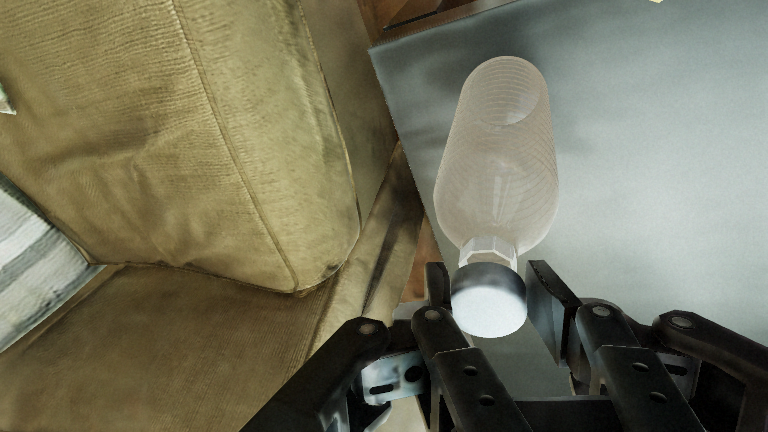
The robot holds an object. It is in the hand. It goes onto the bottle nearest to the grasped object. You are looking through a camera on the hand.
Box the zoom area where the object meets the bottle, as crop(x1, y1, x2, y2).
crop(420, 210, 540, 330)
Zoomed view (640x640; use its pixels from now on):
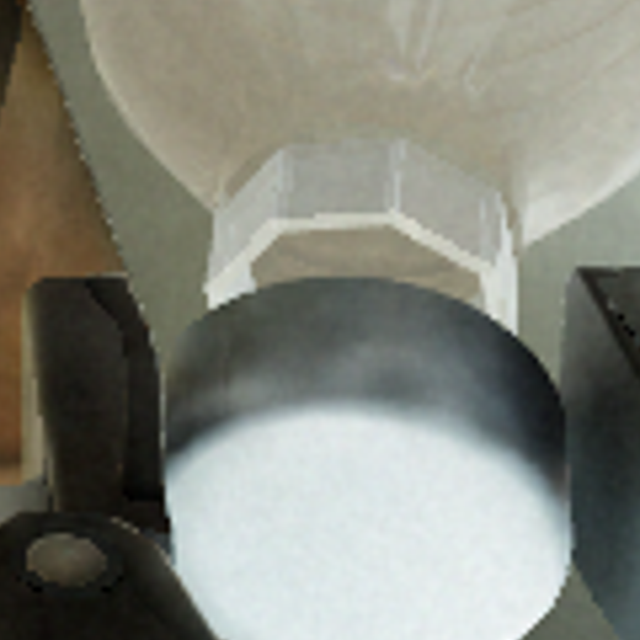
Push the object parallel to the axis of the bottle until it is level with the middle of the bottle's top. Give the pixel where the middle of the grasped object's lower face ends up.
(362, 297)
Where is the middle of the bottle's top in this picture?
(359, 323)
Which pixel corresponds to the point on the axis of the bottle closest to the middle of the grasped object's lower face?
(349, 447)
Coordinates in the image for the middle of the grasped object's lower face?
(353, 421)
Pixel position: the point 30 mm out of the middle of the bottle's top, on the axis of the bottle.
(336, 623)
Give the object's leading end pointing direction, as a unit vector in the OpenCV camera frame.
[0.22, -0.59, 0.78]
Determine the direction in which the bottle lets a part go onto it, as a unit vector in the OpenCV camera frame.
[0.24, -0.60, 0.76]
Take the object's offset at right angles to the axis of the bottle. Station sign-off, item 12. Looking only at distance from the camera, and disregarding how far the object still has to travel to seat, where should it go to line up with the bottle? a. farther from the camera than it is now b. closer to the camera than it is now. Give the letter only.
a
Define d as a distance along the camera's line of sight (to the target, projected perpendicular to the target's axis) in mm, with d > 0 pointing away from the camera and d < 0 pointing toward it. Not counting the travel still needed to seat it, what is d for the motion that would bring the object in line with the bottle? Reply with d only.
2.9
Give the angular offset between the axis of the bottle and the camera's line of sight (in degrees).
44.1°
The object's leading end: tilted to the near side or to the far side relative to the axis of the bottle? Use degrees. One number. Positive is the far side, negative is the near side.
0.9
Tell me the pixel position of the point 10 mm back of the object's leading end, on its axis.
(348, 522)
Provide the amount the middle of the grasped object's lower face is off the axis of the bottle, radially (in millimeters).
2.9 mm
